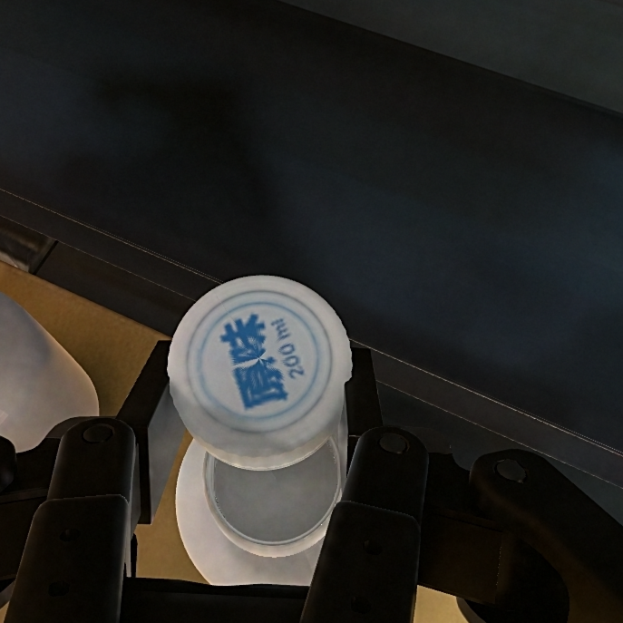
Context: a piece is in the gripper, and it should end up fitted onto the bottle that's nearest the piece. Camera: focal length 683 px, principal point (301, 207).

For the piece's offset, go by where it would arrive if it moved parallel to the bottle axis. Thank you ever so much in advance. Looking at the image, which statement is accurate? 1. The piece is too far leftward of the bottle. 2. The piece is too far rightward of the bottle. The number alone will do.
1

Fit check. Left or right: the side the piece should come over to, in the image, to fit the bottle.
Right

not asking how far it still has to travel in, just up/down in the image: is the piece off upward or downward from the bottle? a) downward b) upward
b

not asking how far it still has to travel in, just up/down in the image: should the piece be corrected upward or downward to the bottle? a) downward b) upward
a
